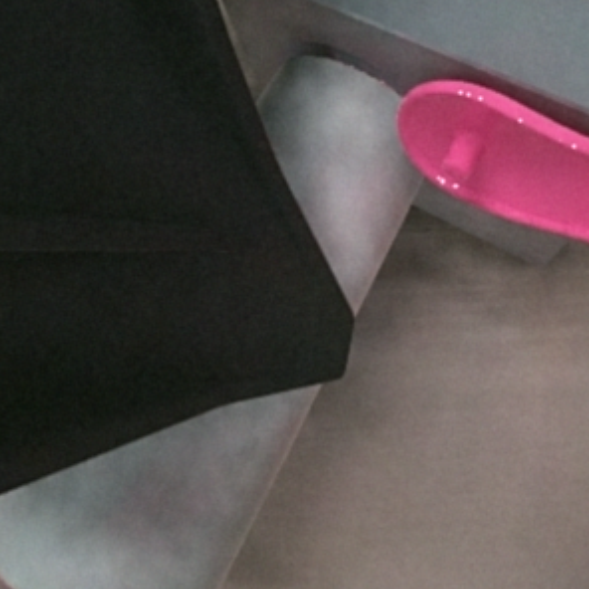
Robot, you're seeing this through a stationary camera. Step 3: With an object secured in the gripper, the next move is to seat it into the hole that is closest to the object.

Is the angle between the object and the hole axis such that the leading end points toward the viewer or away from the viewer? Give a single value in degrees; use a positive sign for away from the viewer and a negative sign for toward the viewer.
0

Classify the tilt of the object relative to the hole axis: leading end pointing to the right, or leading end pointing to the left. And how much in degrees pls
2° left
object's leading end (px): (358, 111)
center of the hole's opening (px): (355, 106)
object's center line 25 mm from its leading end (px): (307, 198)
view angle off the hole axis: 66°
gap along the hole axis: 1.4 mm
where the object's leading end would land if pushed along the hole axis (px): (361, 107)
